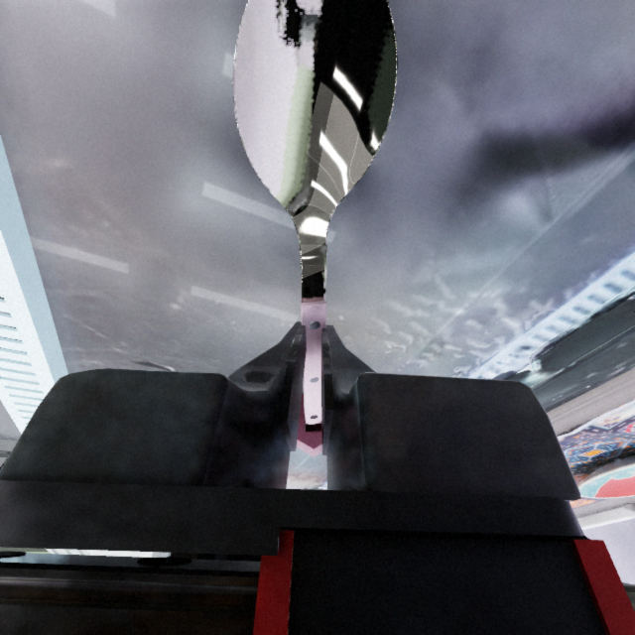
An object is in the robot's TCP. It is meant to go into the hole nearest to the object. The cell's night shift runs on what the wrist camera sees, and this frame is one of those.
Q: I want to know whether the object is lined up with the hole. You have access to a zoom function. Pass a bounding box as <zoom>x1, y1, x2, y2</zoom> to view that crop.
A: <zoom>290, 370, 390, 470</zoom>
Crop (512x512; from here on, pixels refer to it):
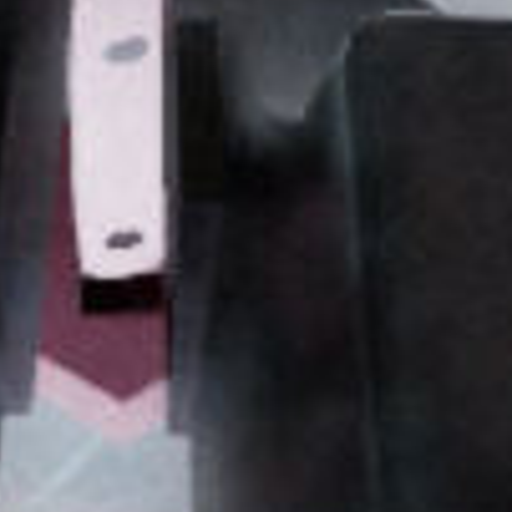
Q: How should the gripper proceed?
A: Swing the object's back end 12 deg toward the bottom of the picture, pivoting on its leading end. Turn it 7 deg clockwise, as seen from its back end. Shift the object 3.7 mm toward the bottom of the picture. Then push it straight in.
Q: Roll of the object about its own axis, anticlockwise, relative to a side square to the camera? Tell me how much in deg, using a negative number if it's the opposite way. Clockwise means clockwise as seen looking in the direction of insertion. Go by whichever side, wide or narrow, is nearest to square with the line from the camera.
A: 9
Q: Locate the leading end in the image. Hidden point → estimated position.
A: [119, 252]
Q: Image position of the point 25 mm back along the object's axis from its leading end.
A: [119, 163]
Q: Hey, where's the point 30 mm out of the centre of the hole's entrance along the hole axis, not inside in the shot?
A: [118, 223]
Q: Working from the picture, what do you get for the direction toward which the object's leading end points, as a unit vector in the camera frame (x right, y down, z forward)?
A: [-0.01, 0.71, 0.70]
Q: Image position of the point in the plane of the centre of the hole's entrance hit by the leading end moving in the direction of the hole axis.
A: [119, 254]
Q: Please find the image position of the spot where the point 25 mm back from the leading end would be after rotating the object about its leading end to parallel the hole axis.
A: [118, 202]
